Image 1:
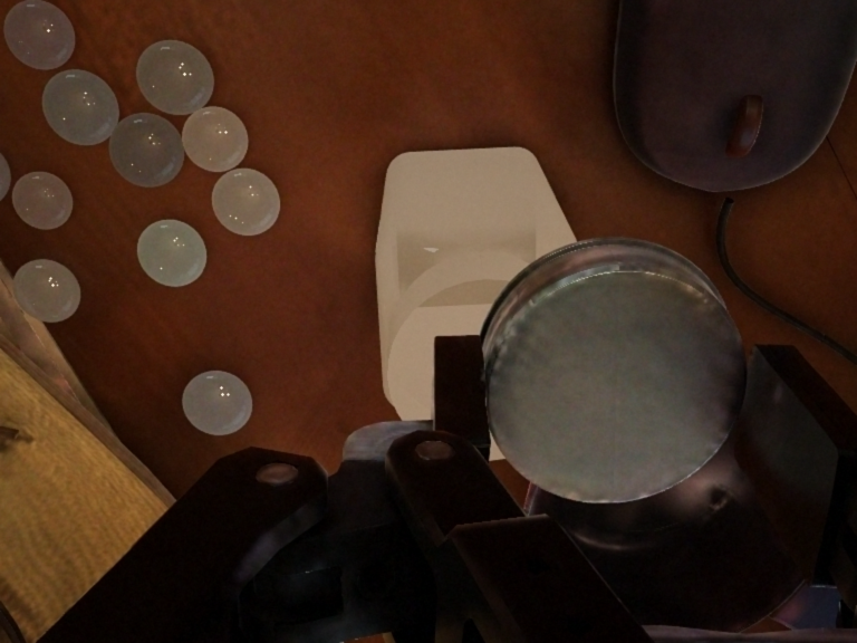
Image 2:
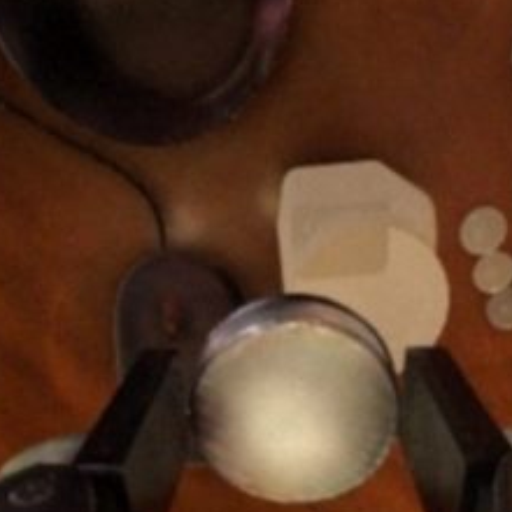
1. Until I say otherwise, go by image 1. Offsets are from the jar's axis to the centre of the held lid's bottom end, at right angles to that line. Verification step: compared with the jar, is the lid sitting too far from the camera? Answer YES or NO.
NO
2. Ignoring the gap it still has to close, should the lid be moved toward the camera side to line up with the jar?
No
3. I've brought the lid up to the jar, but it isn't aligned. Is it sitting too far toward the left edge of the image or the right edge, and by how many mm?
The right edge, 21 mm
